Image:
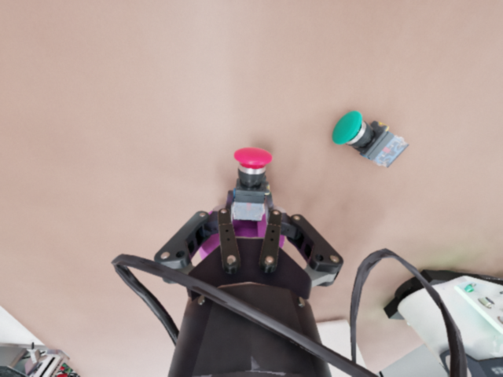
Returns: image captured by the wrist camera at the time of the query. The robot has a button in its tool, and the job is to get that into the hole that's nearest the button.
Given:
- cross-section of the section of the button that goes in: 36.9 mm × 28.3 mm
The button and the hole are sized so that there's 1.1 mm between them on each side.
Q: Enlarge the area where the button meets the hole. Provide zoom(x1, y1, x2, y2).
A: zoom(170, 150, 300, 280)
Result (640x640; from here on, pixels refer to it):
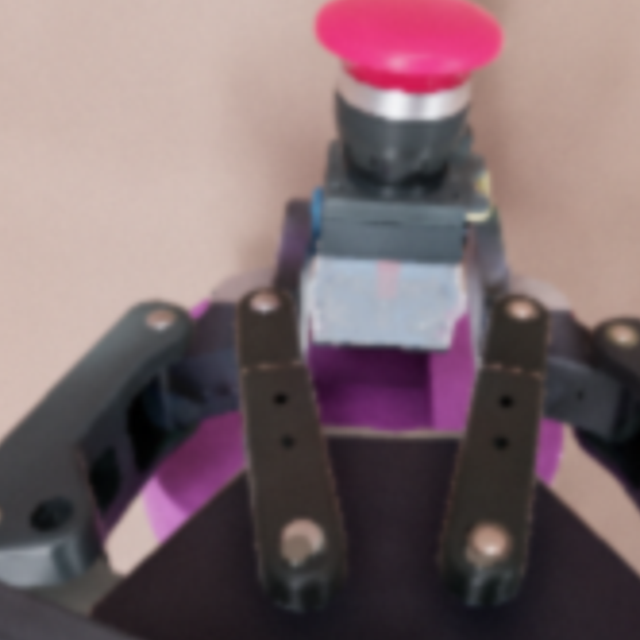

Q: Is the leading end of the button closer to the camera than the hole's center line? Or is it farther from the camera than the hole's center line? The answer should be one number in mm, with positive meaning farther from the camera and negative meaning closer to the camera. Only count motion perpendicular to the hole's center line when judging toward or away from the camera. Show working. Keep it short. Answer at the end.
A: Leading end at (380, 315), hole at (354, 387)
Gap along the axis ≈ 15.7 mm
Pushed straight in, it lands at (374, 362)
Its miss has a component of 26.1 px farther from the camera
Scale that way ≈ 2.75 px/mm
Offset = 26.1 / 2.75 = 9.5 mm
Answer: +9.5

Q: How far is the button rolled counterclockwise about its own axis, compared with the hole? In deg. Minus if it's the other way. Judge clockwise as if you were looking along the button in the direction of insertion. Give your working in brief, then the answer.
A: Across its leading end, its midline runs from (315, 311) to (443, 319)
Matched to the hole, that would run from (315, 310) to (443, 319)
So it's rolled about 1° counterclockwise
Answer: +1

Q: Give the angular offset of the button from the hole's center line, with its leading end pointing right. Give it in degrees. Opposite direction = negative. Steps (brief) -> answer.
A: Leading end at (380, 315)
50 mm back along its center line: (398, 136)
If it were straight, that would be at (400, 137)
The difference has a component of 2.1 px left
At about 4.54 px/mm, that's 2.1 / 4.54 = 0.5 mm
Its rear end leans asin(0.5 / 50) = 1° that way, so its leading end points right
Answer: +1

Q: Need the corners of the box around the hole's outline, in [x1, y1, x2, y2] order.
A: [268, 340, 434, 439]

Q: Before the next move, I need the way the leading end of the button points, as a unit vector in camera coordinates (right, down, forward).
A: [-0.09, 0.86, 0.51]
